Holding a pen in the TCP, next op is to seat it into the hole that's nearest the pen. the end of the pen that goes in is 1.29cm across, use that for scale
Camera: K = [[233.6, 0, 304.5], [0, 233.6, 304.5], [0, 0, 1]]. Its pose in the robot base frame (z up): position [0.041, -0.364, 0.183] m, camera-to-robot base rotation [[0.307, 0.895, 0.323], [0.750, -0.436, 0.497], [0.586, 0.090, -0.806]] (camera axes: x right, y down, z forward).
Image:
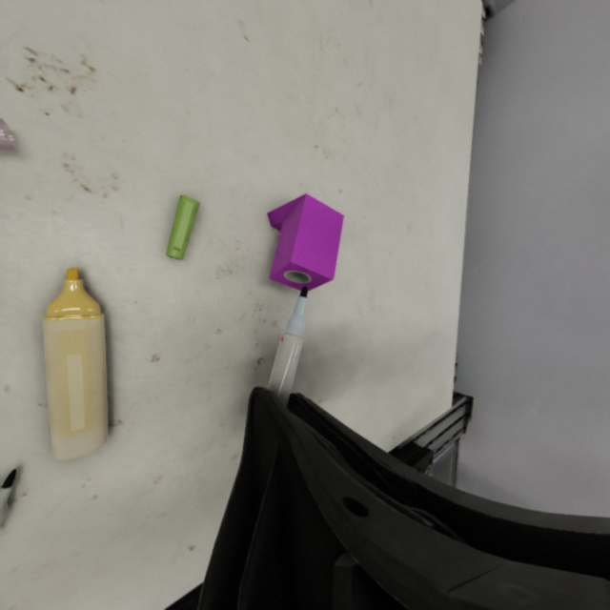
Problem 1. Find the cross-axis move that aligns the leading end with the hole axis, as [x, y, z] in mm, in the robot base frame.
[1.5, -1.7, -10.5]
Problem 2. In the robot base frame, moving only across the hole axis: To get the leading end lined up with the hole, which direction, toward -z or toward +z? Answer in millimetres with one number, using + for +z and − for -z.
-10.5
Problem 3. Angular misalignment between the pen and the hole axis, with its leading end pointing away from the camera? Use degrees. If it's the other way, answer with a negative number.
-5
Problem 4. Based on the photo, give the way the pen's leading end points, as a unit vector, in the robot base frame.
[-0.71, 0.70, -0.11]
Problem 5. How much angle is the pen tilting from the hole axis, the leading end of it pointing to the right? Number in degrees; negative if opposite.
+3
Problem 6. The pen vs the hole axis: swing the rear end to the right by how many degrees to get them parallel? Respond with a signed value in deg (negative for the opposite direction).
+3
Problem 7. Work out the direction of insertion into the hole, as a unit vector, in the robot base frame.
[-0.69, 0.69, -0.22]
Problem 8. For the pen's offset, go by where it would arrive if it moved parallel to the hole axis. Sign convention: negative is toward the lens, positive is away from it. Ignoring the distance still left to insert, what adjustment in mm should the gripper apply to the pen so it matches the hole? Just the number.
8.7
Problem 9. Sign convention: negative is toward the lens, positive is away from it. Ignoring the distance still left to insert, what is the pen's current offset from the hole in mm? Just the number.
-8.7
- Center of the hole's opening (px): (297, 277)
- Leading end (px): (305, 286)
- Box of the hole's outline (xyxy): [285, 271, 309, 282]
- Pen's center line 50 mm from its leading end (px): (284, 367)
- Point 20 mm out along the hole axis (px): (291, 305)
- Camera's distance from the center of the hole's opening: 15.7 cm
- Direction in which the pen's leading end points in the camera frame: [0.24, -0.95, 0.21]
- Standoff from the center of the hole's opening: 8.6 mm
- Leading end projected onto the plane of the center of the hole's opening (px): (308, 273)
